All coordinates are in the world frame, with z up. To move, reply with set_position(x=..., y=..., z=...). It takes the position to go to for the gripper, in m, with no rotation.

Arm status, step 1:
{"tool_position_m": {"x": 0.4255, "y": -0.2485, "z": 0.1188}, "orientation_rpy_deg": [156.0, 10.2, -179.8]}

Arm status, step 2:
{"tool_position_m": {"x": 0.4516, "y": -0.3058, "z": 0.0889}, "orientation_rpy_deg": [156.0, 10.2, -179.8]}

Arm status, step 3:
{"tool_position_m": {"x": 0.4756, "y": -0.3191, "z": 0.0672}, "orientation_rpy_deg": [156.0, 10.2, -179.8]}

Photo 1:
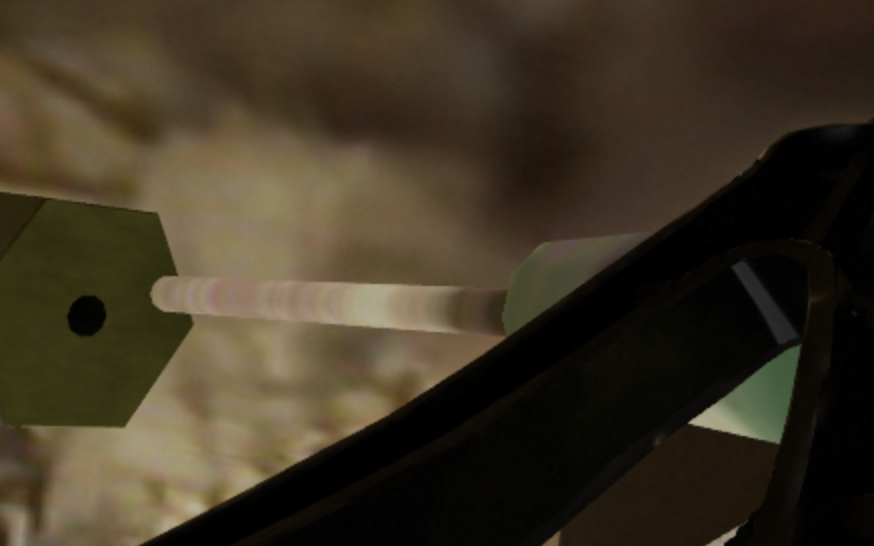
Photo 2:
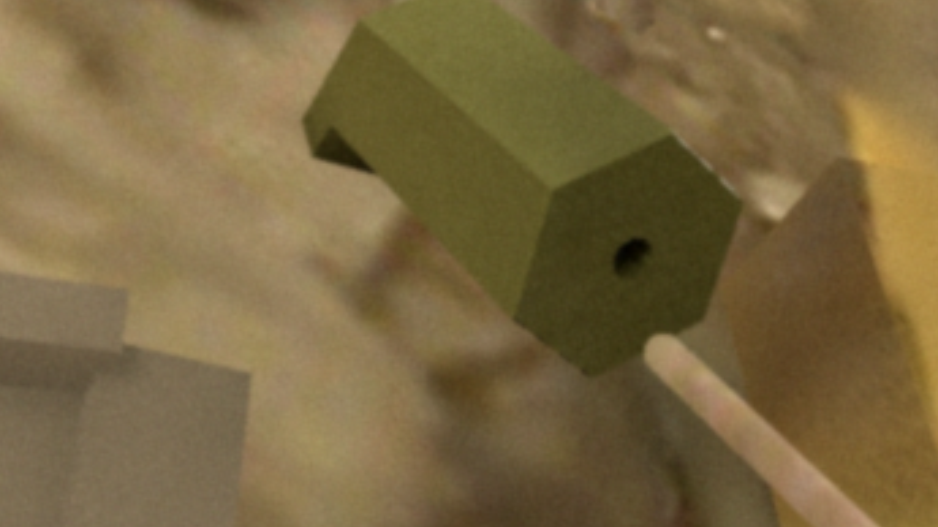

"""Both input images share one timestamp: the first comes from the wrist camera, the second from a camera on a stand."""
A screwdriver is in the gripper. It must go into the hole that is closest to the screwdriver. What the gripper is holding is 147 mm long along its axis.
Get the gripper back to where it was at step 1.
set_position(x=0.4255, y=-0.2485, z=0.1188)
